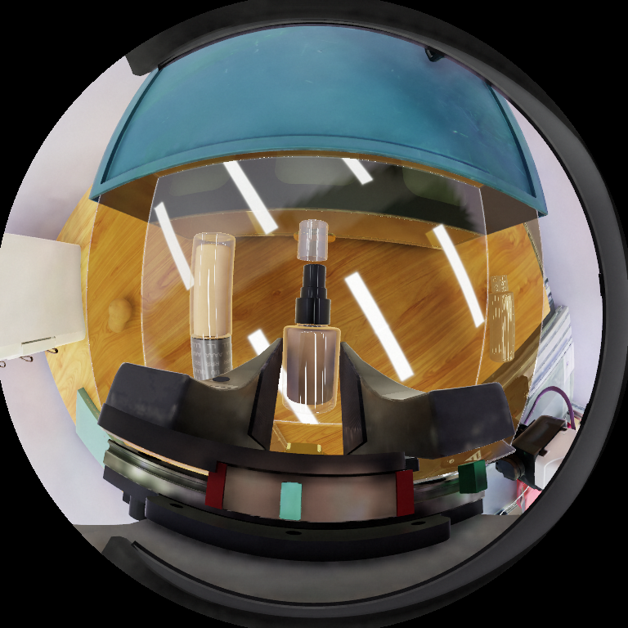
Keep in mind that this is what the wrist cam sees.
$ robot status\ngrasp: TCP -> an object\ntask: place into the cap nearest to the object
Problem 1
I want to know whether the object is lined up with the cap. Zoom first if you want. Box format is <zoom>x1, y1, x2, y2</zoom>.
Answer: <zoom>270, 210, 390, 330</zoom>
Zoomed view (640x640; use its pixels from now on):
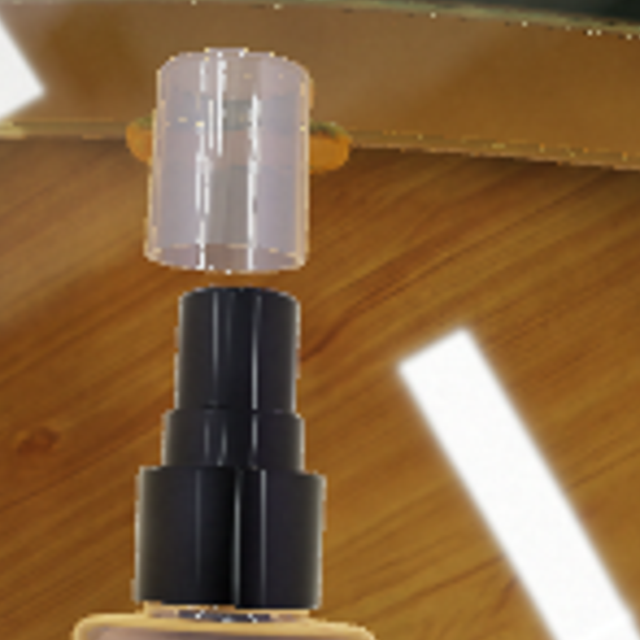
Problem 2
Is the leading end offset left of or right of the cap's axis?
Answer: Right
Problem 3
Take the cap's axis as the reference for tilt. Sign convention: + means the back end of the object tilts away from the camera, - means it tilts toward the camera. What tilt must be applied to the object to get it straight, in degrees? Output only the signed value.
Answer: +4
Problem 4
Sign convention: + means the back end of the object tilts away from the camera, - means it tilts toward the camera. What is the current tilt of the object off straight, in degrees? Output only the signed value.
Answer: -4
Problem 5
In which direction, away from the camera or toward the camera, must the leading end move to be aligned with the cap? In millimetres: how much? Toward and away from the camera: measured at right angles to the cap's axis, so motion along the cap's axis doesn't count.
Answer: Hard to tell from this view: probably between 8.0 mm toward and 6.0 mm away. I'd look again from closer, or from another side.
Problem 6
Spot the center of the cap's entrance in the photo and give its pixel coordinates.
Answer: [225, 259]
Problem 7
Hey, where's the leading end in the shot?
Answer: [239, 297]
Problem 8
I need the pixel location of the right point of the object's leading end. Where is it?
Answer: [299, 300]
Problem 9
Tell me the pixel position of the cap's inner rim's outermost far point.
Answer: [225, 270]
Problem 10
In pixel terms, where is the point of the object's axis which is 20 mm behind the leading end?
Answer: [232, 459]
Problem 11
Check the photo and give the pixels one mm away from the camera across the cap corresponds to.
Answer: 1.4
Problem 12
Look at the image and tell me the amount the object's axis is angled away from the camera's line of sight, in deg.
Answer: 78
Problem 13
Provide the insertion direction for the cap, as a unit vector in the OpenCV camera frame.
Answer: [0.04, -1.00, -0.08]
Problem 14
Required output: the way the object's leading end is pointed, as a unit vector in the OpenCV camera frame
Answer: [0.04, -1.00, 0.00]
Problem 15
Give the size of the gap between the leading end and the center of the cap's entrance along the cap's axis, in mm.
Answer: 4.4
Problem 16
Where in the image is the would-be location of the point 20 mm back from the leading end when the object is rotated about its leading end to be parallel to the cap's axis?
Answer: [232, 459]
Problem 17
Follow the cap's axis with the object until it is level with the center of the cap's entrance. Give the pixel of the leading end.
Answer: [240, 262]
